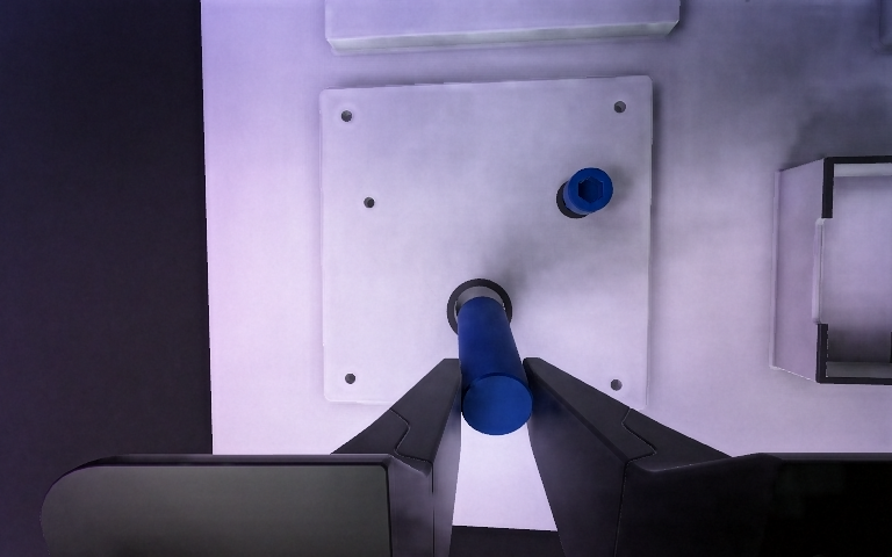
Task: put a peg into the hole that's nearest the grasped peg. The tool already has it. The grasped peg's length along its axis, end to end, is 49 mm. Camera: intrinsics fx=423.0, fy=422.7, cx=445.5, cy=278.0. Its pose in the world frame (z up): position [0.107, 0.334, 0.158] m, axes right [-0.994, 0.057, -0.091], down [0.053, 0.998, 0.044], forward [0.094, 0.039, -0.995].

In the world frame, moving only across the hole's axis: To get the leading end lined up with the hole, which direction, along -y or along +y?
-y
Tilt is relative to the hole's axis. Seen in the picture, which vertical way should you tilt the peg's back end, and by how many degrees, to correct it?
Up, 15°
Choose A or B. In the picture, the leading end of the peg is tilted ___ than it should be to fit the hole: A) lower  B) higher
B
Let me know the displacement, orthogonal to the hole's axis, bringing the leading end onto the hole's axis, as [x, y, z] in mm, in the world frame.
[0.7, -2.1, 0.0]
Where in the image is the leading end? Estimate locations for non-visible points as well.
(481,318)
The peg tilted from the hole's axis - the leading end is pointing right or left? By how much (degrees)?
4° left
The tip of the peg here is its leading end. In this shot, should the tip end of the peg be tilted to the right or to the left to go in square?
It should be tilted to the right.
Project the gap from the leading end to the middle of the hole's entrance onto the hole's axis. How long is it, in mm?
Unclear from nearly end-on: probably 0 to 10 mm. A side view would settle it.
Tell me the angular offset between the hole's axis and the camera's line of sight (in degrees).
7
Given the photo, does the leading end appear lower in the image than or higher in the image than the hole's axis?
Lower
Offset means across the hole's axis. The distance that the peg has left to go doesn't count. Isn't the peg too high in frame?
No
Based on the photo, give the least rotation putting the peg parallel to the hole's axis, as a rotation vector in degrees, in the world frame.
[15, 4, 0]
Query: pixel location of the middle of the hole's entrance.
(479,311)
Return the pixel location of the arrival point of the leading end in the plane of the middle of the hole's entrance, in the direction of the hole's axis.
(481,317)
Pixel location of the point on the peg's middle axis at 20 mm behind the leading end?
(486,346)
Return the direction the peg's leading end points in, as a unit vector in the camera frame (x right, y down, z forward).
[0.01, -0.30, 0.95]
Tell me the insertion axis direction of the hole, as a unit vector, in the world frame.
[0.00, 0.00, -1.00]
